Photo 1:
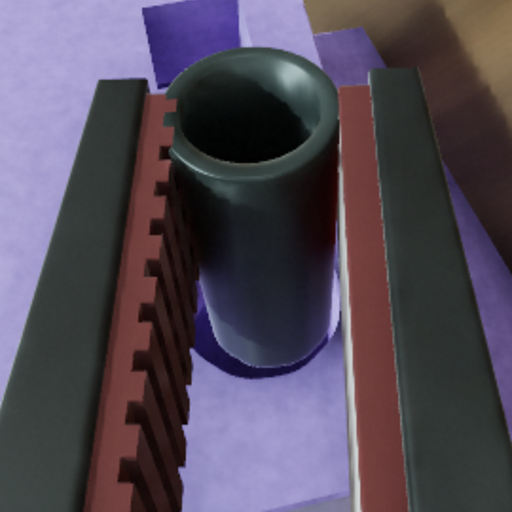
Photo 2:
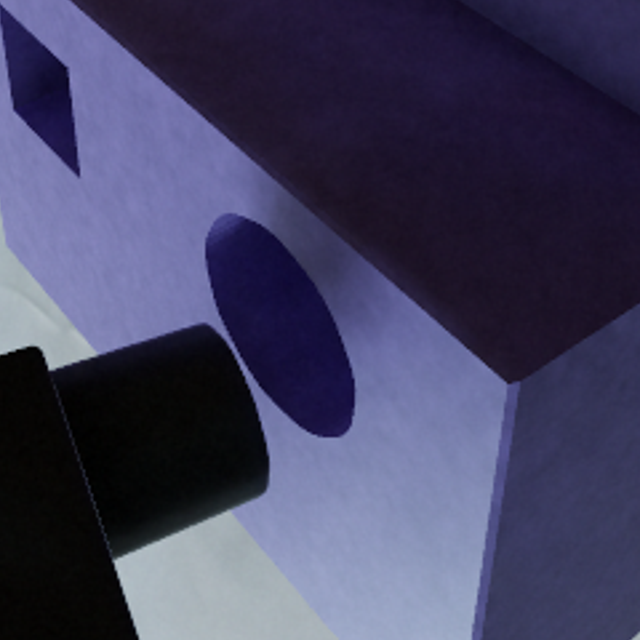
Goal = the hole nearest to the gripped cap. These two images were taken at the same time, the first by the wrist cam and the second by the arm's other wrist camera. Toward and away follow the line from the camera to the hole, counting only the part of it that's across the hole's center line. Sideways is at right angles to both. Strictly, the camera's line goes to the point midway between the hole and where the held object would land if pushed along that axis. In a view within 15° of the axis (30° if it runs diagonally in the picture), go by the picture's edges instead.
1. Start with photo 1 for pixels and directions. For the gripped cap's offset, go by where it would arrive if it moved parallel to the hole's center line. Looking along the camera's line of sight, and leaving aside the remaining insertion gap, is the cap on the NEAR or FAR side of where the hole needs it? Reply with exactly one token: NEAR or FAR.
NEAR

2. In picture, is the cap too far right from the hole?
Yes

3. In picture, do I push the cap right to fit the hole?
No

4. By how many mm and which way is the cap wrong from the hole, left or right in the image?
1.6 mm right

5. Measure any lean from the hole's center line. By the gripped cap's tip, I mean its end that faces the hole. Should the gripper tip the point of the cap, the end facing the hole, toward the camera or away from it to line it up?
Away from it

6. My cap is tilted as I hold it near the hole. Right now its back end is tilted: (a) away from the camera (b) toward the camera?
a

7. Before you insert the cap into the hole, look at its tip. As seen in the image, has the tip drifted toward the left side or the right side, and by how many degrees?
The right side, 3.6 degrees

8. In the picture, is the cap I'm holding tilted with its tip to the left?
No

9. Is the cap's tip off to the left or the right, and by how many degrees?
The right, 3.6°
